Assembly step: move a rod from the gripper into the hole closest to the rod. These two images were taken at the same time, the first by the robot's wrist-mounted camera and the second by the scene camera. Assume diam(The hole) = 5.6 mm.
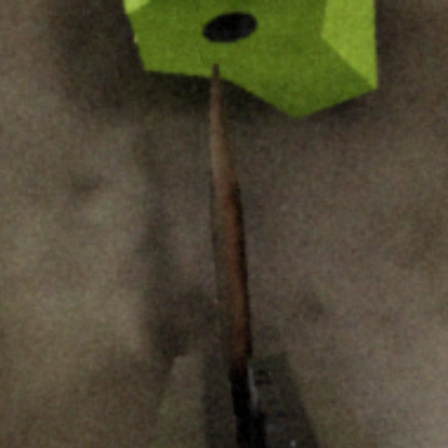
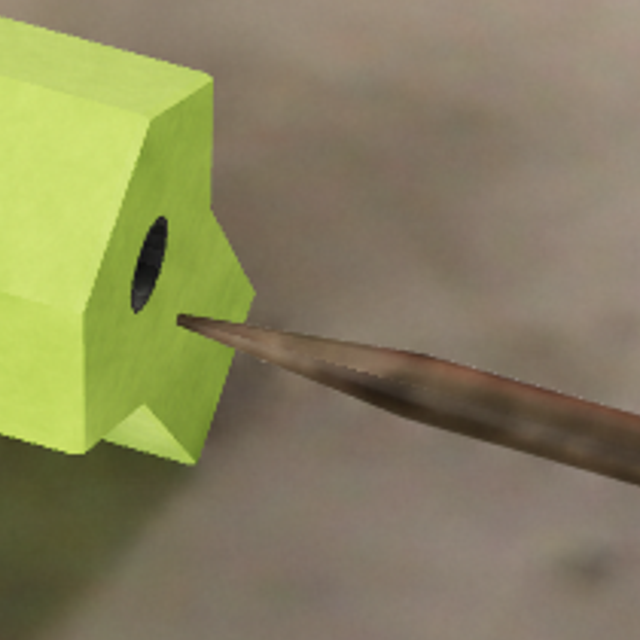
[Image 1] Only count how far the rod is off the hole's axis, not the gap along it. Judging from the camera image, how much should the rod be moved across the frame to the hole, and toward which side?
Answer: 2 mm toward the right
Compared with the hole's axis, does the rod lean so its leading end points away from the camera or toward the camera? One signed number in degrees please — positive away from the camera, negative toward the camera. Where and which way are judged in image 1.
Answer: +1
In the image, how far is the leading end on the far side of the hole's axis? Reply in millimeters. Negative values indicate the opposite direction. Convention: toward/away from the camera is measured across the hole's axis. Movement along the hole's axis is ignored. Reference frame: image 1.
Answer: +2
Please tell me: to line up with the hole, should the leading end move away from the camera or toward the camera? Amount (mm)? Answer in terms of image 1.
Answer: toward, 2 mm
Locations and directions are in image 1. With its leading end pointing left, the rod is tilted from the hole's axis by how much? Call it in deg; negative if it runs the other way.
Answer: -1
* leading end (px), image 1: (215, 65)
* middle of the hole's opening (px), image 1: (229, 28)
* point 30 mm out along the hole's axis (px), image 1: (250, 295)
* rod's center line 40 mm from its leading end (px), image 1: (240, 400)
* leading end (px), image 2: (177, 319)
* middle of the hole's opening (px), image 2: (149, 264)
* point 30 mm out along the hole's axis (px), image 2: (595, 390)
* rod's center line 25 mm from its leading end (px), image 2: (548, 424)
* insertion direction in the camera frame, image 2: [-0.95, -0.26, 0.16]
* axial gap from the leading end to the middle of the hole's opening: 3 mm
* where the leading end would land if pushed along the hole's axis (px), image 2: (136, 307)
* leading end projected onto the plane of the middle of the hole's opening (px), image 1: (212, 39)
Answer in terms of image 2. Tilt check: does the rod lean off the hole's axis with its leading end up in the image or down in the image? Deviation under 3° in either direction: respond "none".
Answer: none
